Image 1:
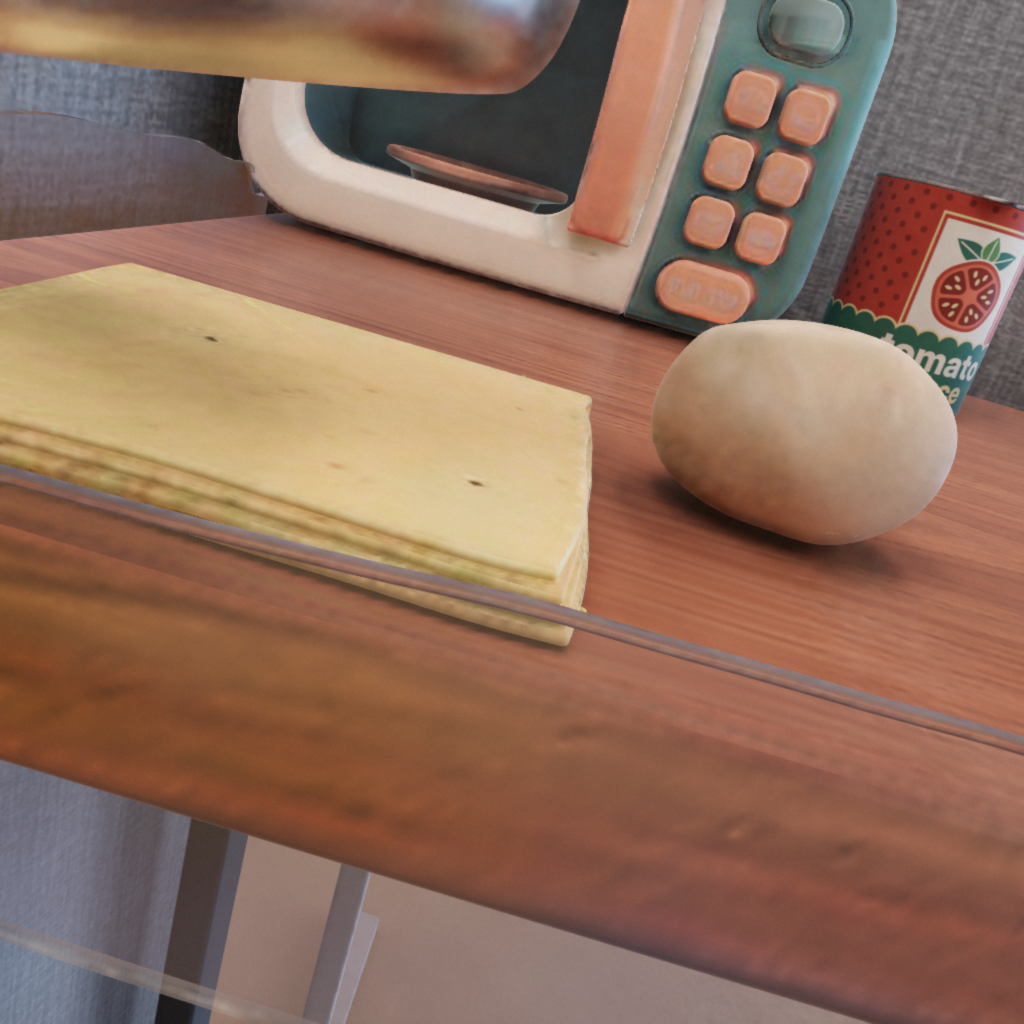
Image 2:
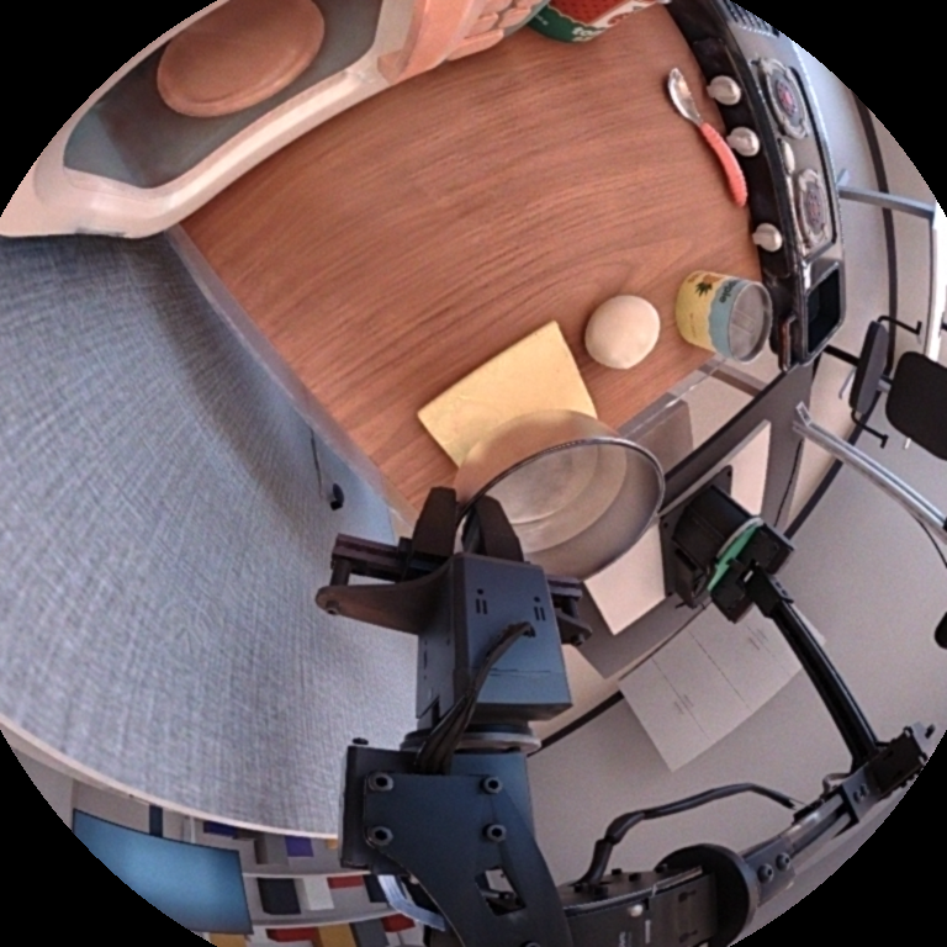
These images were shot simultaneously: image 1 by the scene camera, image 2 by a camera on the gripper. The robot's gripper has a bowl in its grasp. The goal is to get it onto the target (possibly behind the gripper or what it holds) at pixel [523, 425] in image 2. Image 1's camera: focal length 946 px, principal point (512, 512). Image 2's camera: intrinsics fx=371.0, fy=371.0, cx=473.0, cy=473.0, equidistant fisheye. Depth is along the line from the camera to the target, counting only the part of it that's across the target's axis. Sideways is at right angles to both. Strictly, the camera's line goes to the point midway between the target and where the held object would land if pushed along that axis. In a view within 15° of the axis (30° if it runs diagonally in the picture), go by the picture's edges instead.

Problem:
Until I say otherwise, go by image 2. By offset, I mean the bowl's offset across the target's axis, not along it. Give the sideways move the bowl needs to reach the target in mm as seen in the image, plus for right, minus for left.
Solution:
+16.1 mm

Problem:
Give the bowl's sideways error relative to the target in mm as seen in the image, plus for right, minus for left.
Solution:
-16.1 mm

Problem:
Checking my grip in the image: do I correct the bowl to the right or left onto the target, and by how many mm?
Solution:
Right, 16.1 mm

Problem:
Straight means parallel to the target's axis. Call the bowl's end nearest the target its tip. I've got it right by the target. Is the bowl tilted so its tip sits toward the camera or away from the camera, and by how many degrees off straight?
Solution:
Tip toward the camera, 3°

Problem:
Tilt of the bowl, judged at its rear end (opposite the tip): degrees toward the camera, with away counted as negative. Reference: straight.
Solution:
-3°

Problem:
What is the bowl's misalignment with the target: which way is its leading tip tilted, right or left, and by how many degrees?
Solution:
Right, 10 degrees

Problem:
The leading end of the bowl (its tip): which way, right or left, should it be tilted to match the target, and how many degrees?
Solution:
Left, 10°

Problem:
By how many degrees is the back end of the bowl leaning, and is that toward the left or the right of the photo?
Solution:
10°, toward the left.
